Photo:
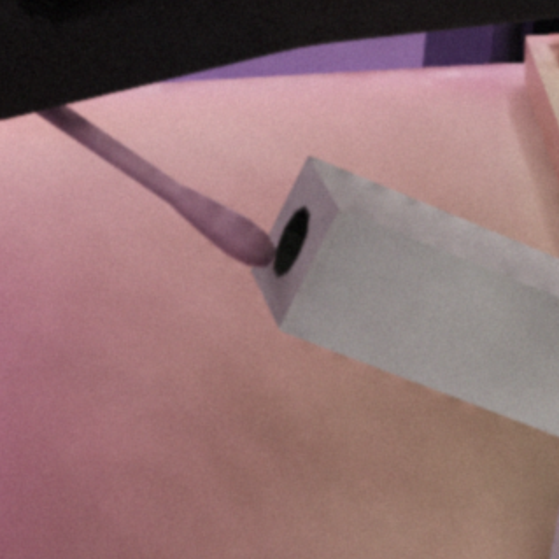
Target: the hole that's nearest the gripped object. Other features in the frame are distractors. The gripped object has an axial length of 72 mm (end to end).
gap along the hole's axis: 1 mm
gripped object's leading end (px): [271, 260]
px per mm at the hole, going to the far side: 3.3
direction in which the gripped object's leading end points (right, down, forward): [0.68, 0.48, 0.55]
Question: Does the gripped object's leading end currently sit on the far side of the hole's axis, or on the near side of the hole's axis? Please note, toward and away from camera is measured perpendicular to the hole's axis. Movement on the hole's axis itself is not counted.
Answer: far side
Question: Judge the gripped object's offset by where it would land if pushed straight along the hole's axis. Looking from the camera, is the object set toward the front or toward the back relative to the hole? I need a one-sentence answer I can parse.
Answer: It is set toward the back.
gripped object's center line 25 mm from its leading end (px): [80, 127]
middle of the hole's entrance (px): [291, 241]
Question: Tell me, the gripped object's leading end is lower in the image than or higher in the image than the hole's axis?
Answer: lower
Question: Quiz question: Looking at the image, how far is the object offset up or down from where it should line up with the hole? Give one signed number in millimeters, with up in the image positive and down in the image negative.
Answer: -2 mm
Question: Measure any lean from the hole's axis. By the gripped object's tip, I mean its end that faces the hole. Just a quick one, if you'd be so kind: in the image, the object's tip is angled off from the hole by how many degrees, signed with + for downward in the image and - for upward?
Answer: +12°
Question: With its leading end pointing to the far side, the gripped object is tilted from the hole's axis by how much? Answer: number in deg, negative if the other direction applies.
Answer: 10
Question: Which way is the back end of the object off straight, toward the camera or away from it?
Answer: Toward the camera, by 10°.
